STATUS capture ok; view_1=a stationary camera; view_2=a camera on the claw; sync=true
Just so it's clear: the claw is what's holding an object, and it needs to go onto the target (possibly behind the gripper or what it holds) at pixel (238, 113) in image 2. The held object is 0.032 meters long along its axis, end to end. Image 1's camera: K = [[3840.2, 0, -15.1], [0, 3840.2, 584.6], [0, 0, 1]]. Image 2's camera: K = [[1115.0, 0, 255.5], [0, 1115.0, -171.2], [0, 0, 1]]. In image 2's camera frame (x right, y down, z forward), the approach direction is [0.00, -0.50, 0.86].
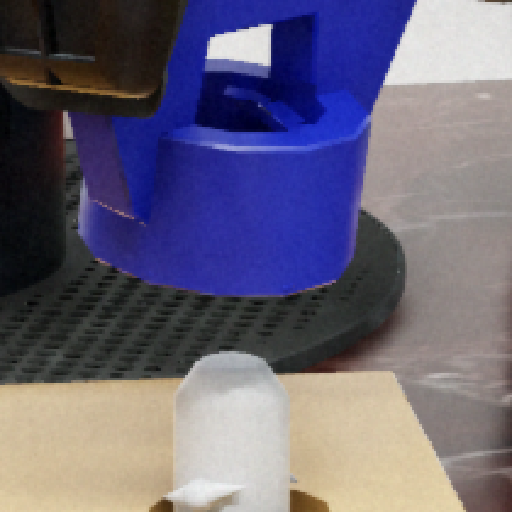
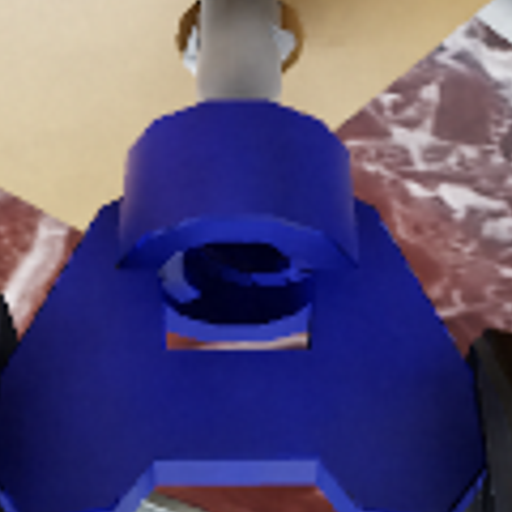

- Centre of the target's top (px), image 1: [230, 360]
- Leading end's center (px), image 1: [214, 250]
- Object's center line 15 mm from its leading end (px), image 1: [236, 67]
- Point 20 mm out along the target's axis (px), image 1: [230, 111]
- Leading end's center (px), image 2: [238, 164]
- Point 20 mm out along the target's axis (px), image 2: [235, 277]
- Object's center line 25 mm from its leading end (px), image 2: [236, 438]
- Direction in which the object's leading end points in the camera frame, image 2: [-0.01, -0.63, 0.78]
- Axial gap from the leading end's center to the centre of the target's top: 8.6 mm
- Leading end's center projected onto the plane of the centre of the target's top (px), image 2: [239, 100]
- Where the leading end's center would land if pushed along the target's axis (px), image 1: [215, 355]
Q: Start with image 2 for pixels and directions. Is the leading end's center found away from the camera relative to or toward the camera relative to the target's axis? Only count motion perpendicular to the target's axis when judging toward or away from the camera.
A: Toward
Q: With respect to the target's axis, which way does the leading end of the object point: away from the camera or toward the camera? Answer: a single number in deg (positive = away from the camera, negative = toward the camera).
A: -9
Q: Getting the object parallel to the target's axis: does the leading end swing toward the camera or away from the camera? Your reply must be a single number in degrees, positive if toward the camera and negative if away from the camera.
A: -9
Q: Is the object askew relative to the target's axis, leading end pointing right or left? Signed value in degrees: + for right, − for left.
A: 0
